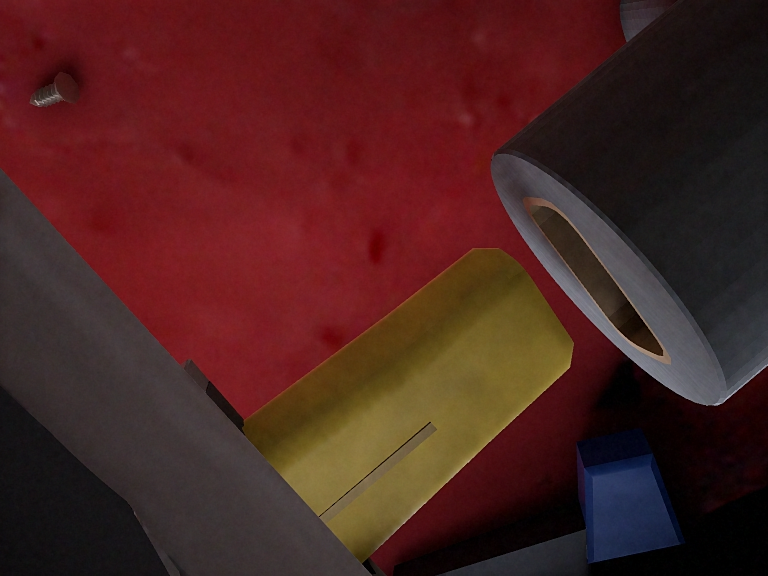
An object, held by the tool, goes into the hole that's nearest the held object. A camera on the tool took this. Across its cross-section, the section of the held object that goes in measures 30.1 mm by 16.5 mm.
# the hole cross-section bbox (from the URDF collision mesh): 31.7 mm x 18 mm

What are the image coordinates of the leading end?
x=536, y=297
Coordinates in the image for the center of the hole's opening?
x=595, y=280
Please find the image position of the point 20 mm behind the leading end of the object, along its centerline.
x=447, y=371
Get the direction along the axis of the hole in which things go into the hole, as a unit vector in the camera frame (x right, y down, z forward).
[0.77, -0.64, 0.01]
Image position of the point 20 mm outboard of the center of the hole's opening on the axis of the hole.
x=502, y=357
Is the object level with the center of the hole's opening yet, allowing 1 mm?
No
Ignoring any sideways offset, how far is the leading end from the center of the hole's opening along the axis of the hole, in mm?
8 mm
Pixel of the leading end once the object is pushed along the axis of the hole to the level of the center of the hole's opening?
x=573, y=266
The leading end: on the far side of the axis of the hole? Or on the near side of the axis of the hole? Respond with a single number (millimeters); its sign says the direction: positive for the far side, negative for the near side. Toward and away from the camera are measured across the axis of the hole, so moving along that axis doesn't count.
5
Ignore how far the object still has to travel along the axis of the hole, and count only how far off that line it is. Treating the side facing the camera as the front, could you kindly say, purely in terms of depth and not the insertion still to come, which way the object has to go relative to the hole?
Toward the front
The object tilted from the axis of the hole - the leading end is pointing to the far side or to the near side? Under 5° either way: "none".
none
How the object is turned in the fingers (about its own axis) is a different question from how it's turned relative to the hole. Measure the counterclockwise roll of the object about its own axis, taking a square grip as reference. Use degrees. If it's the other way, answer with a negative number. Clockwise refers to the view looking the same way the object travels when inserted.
-20
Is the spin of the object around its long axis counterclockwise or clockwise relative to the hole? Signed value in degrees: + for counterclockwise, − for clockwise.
-19
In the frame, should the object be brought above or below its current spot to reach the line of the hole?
Below
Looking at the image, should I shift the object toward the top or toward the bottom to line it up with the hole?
Shift it toward the bottom of the image.
